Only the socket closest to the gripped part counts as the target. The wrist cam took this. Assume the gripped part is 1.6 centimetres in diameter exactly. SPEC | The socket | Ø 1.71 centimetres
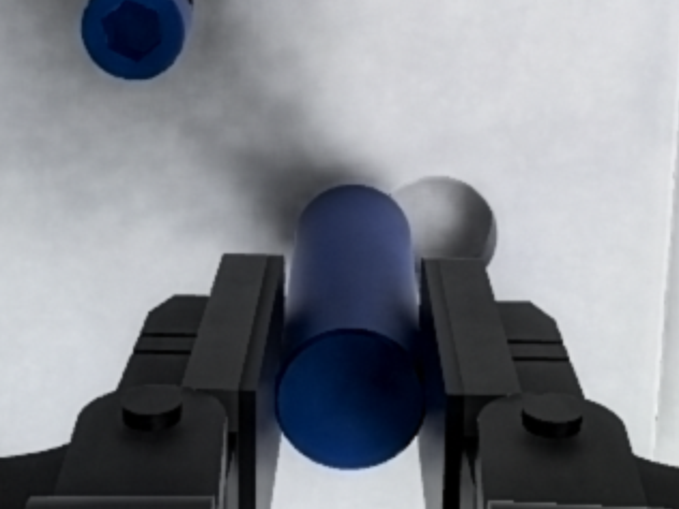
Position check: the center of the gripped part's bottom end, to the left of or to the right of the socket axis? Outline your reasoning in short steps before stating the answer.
Leading end at (353, 238), socket at (433, 235)
Gap along the axis ≈ 0.7 mm
Pushed straight in, it lands at (353, 236)
Its miss has a component of 80.8 px to the left
Scale that way ≈ 7.22 px/mm
Offset = 80.8 / 7.22 = 11.2 mm
So: Left
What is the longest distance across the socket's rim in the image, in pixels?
125
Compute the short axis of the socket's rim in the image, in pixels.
116
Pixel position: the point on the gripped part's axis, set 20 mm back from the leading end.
(352, 294)
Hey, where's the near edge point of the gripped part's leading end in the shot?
(351, 183)
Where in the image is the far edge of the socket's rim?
(435, 294)
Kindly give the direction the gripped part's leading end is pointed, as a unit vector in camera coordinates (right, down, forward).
[0.00, -0.22, 0.98]
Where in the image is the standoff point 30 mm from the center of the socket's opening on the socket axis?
(443, 325)
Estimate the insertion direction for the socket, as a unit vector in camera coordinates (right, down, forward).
[0.01, -0.22, 0.97]
